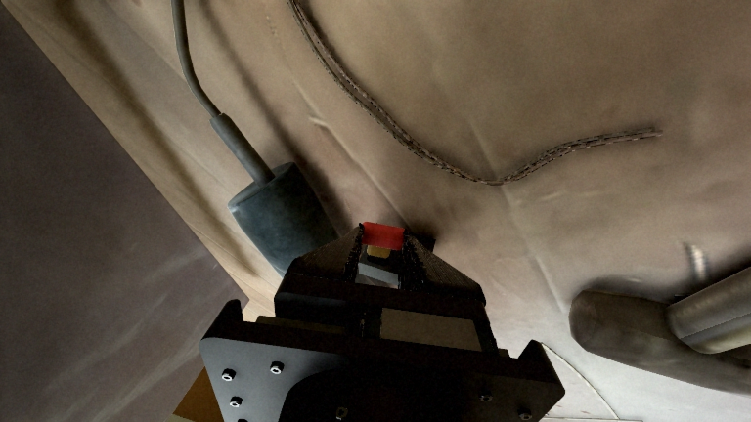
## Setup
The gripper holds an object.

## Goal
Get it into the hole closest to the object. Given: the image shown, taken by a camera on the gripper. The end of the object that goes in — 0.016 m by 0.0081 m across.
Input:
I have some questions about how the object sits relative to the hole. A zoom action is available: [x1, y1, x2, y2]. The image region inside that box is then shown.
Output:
[350, 210, 450, 310]
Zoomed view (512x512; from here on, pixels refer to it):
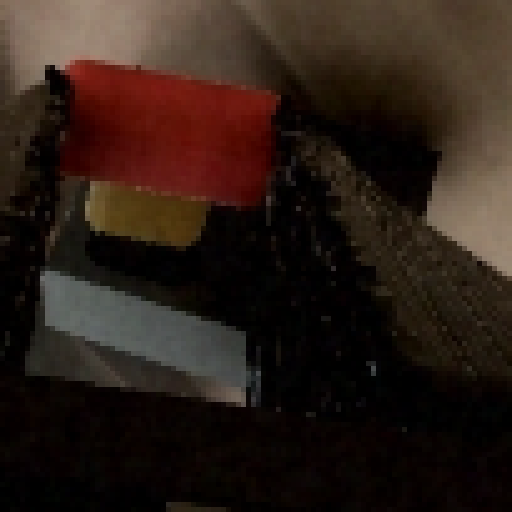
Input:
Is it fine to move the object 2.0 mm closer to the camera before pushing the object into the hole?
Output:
No. That move goes the wrong way. Swing the object's tail end 5.9° left and 4.9° farther from the camera, pivoting on its leading end. Roll it 11.8° clockwise, as seen from its tail end. Move the object 2.0 mm farther from the camera. Then guide it straight in.
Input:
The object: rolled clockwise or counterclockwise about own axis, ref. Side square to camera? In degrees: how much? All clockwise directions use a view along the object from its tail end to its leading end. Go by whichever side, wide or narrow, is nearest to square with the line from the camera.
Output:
counterclockwise, 4.8°
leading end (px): (143, 222)
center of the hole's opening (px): (144, 250)
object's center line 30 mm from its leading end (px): (171, 106)
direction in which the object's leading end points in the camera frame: [-0.11, 0.59, 0.80]
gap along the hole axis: 10.6 mm
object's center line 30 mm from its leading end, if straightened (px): (146, 87)
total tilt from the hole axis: 7.7°
